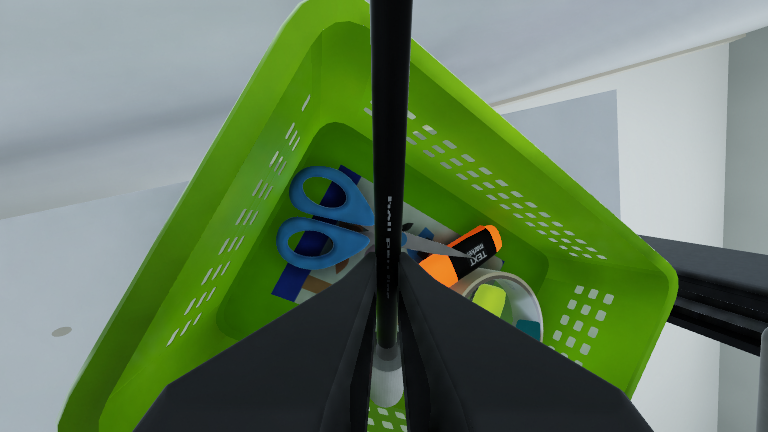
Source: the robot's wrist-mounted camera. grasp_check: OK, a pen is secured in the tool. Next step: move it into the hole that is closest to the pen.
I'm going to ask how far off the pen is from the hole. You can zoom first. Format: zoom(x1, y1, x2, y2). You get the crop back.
zoom(330, 270, 430, 370)
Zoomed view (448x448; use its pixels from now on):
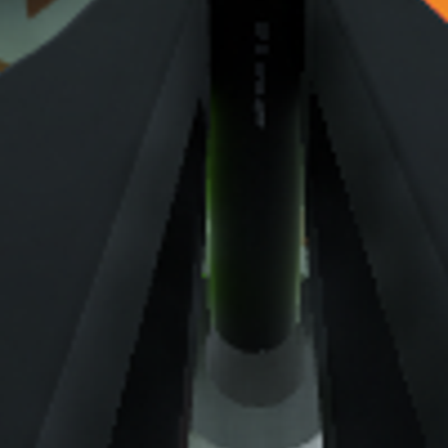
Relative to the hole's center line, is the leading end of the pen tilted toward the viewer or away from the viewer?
Toward
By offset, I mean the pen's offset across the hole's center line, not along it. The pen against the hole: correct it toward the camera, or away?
toward the camera
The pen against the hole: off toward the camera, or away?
away
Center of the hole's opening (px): [257, 352]
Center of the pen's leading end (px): [254, 315]
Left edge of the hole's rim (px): [204, 349]
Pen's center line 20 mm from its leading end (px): [256, 193]
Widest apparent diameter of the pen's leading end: 89 px
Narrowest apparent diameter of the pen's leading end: 83 px
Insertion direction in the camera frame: [-0.02, 0.80, 0.60]
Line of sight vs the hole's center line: 26°
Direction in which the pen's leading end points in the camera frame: [0.00, 0.84, 0.54]
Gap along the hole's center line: 3.9 mm
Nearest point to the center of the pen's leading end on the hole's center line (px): [258, 334]
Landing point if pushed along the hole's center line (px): [253, 333]
